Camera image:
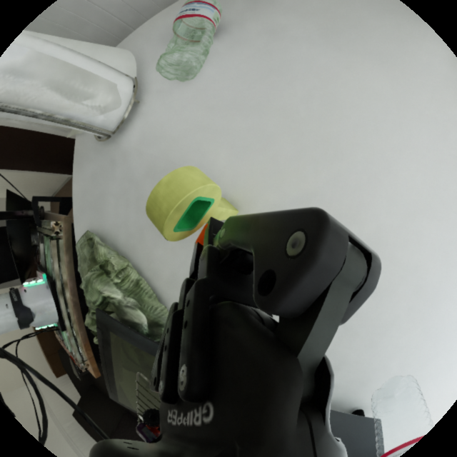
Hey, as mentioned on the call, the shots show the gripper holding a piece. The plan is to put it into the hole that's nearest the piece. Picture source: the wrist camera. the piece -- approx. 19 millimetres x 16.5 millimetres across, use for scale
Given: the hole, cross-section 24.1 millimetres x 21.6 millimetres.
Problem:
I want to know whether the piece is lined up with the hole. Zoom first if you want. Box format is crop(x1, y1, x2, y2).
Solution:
crop(140, 180, 240, 280)
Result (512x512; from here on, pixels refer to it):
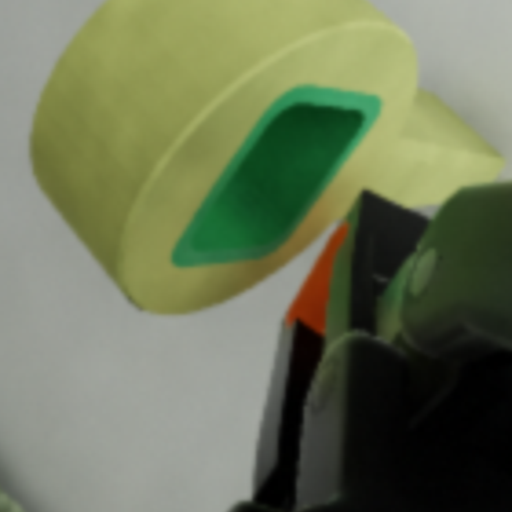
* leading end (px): (326,257)
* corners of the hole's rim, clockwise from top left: (283,100), (373,111), (276,244), (179,254)
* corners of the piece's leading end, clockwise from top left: (332,224), (376,191), (320,285), (274,326)
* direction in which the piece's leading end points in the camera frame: [-0.82, -0.57, 0.06]
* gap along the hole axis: 7.5 mm
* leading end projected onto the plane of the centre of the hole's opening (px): (291,221)
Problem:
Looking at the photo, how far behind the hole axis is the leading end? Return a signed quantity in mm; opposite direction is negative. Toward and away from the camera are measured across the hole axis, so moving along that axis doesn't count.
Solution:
12.4
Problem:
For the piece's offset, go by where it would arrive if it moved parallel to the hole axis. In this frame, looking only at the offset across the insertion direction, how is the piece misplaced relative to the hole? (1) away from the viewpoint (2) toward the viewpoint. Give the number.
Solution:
1
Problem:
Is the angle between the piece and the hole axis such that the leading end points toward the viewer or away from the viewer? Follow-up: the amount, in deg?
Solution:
11° toward
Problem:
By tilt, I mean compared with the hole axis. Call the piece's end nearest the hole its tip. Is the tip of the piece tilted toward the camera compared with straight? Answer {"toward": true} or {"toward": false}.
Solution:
{"toward": true}
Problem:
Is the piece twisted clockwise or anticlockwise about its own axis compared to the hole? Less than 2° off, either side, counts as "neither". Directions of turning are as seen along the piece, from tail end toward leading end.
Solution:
anticlockwise
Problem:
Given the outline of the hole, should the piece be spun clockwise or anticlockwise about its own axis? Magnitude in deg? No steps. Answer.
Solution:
8° clockwise
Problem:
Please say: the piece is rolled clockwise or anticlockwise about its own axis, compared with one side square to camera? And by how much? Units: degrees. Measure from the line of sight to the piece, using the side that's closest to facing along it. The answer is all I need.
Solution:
30° anticlockwise
